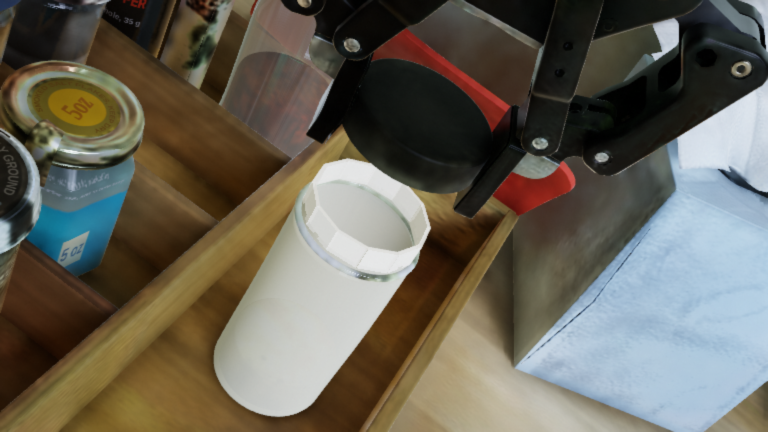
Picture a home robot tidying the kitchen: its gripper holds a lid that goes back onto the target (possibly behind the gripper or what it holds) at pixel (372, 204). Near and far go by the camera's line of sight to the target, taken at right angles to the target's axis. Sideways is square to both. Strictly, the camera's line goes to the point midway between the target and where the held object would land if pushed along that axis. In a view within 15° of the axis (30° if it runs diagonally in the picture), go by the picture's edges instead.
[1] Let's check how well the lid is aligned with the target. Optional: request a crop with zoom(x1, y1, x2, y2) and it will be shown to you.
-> zoom(270, 60, 520, 310)
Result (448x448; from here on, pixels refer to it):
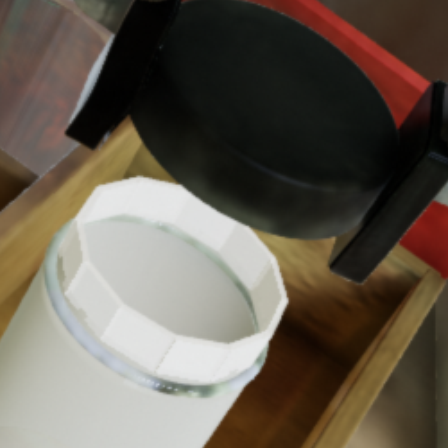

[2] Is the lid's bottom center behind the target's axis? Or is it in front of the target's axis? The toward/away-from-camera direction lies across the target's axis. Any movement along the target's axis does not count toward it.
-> Behind

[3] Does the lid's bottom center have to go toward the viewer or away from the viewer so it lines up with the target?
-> Toward
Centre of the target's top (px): [183, 259]
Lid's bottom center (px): [249, 140]
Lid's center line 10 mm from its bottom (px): [274, 101]
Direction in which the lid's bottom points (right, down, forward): [-0.43, 0.65, 0.62]

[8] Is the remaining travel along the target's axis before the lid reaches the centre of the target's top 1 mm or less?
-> No
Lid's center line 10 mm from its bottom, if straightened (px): [273, 100]
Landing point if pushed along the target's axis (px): [188, 239]
